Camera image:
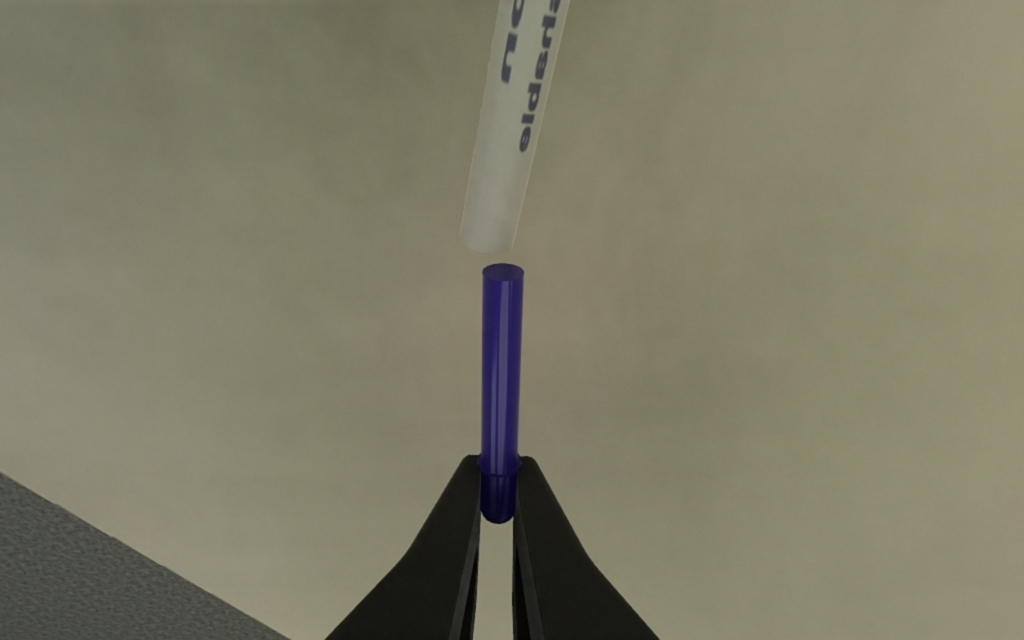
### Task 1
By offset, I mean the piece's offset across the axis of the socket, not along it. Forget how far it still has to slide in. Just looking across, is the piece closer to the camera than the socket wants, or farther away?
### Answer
closer
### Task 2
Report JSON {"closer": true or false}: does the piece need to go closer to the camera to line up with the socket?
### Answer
{"closer": false}
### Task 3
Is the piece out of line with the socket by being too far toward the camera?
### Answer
Yes
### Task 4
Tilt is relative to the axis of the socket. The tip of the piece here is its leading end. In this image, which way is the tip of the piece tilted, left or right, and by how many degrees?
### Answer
Left, 10 degrees
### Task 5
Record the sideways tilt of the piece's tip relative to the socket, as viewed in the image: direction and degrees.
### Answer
Left, 10°
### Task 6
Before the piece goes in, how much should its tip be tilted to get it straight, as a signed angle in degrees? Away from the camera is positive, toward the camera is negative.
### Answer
-5°
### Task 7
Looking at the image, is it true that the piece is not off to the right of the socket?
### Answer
No
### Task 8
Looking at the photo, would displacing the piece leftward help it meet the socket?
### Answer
Yes
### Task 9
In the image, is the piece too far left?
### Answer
No
